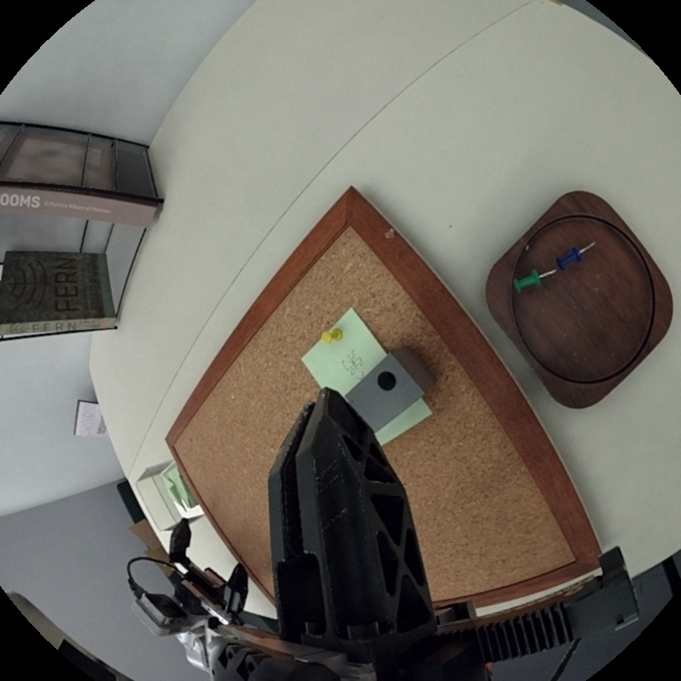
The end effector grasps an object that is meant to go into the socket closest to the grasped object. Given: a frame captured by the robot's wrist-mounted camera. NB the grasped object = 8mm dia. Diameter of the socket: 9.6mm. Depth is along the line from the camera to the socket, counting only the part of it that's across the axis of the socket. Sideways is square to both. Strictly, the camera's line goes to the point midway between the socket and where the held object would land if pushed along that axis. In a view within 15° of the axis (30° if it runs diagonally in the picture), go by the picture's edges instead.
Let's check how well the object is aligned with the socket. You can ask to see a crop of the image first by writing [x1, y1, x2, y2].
[310, 330, 410, 430]
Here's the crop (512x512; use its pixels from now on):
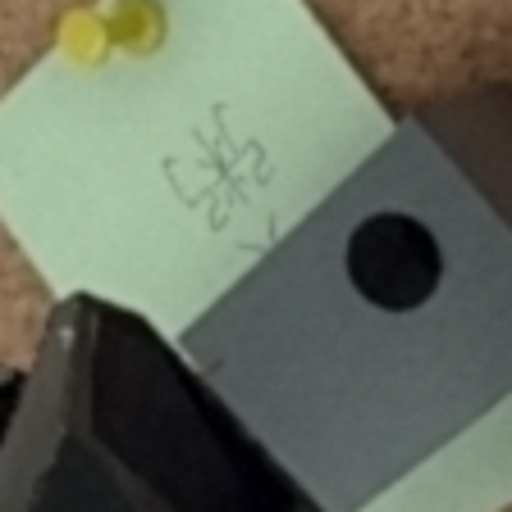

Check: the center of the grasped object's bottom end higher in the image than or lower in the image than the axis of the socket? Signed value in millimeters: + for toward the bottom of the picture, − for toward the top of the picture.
0.1

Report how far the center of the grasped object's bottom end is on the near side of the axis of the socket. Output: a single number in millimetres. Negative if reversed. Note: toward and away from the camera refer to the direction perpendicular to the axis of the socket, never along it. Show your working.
Leading end at [225, 360], socket at [393, 262]
Gap along the axis ≈ 28.6 mm
Pushed straight in, it lands at [374, 274]
Its miss has a component of 21.9 px to the far side
Scale that way ≈ 9.81 px/mm
Offset = 21.9 / 9.81 = 2.2 mm
Answer: -2.2
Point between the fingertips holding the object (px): [51, 354]
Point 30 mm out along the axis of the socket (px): [237, 351]
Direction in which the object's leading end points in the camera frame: [0.52, -0.12, 0.84]
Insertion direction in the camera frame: [0.52, -0.10, 0.85]
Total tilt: 1°
